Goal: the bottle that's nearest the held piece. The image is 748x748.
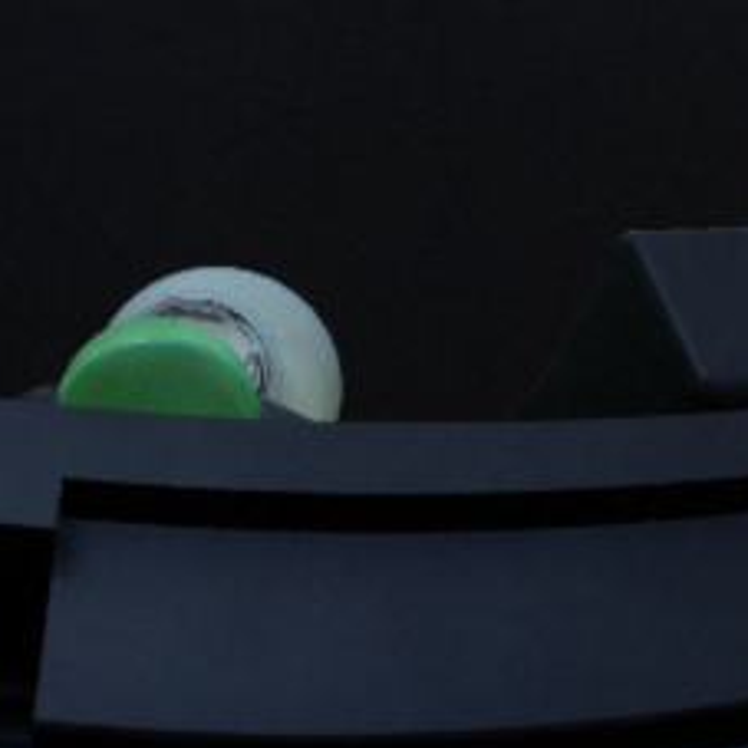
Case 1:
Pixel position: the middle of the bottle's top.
[183, 367]
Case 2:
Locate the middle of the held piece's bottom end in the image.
[156, 411]
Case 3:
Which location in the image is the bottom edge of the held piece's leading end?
[156, 503]
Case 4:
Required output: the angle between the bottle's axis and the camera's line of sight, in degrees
6 degrees
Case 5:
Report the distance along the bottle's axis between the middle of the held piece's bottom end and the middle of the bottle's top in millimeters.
Can't tell exactly from nearly end-on: probably 3 to 21 mm. A look from the side would settle it.
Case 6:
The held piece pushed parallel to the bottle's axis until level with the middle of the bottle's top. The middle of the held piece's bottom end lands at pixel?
[163, 412]
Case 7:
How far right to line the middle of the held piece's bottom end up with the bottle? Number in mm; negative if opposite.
2.6
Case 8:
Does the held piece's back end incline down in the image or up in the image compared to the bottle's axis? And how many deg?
Can't tell exactly from this view: somewhere between 19 degrees up and 18 degrees down. I'd look again from closer, or from another side.
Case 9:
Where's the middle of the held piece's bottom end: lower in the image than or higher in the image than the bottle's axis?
lower
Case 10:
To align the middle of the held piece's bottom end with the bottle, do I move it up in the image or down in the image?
up
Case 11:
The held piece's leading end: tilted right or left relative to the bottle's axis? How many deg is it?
Unclear from this view: somewhere between 39 degrees left and 2 degrees left. I'd look again from closer, or from another side.
